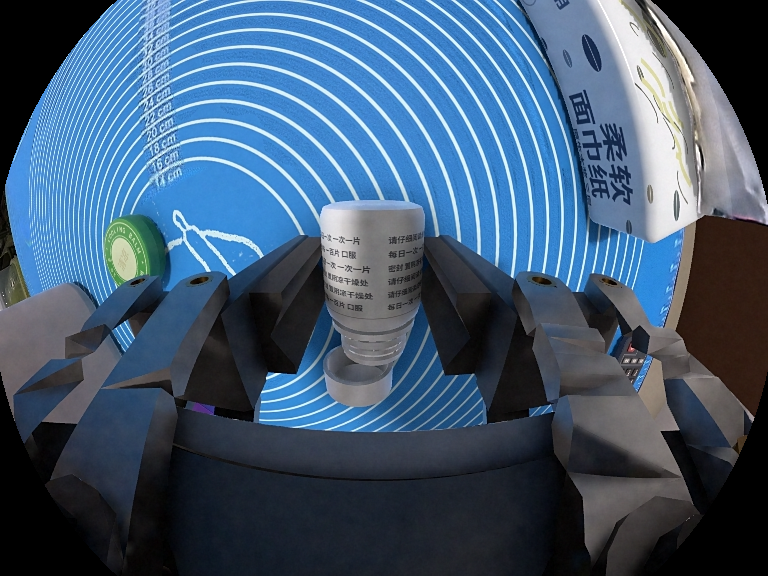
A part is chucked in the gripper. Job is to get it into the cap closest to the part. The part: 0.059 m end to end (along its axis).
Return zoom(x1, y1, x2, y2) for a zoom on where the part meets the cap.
zoom(190, 160, 530, 500)
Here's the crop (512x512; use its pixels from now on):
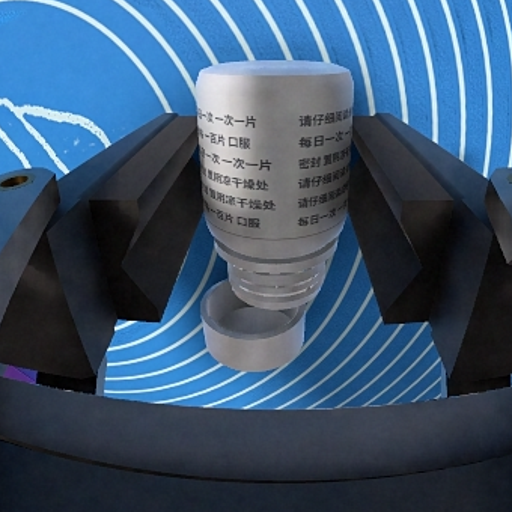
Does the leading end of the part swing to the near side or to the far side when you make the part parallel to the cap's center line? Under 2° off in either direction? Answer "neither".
neither
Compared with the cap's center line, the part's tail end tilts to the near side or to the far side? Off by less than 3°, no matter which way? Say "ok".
ok
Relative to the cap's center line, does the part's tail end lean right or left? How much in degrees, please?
0°
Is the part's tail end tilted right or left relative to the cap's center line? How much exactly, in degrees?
0°
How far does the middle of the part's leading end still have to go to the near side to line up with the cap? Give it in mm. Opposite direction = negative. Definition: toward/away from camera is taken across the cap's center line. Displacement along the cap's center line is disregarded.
-4.0
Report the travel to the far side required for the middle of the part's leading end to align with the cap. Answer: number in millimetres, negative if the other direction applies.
4.0
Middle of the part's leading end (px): [276, 282]
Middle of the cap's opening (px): [252, 302]
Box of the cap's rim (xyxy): [206, 276, 298, 333]
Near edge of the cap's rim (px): [252, 333]
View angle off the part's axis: 55°
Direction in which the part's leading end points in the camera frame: [-0.01, 0.93, 0.38]
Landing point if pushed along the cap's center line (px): [277, 310]
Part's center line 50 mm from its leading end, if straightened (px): [275, 102]
